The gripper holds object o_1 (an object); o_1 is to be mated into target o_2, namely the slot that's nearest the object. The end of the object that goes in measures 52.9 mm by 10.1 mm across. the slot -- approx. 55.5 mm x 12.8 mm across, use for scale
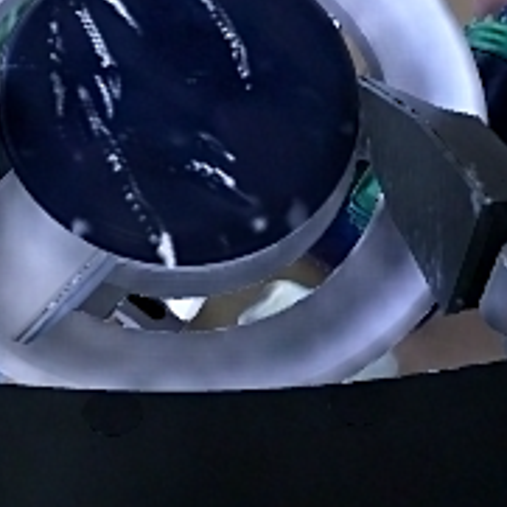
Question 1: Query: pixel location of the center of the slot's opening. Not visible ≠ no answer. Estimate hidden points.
(124, 281)
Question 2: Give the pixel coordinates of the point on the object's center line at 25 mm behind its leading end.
(153, 270)
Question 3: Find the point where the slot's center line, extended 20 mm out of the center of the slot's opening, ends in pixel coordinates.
(122, 274)
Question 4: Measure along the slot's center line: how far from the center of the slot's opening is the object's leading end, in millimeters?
Hard to tell when looking along the axis: probably 0 to 26 mm. A side view would settle it.
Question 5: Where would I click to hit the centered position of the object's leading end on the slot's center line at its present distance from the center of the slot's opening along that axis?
(122, 273)
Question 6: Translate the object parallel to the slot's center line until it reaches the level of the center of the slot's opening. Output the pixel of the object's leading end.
(151, 289)
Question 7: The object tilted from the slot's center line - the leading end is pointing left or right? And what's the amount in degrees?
1 degree left
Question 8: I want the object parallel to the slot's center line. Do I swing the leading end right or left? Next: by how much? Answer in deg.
1 degree right
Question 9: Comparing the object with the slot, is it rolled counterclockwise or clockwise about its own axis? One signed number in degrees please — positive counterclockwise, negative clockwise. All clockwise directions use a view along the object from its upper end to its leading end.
-2
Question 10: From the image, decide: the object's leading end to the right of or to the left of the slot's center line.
Right
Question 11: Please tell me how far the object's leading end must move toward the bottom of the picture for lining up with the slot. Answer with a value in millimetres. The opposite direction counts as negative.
-4.1
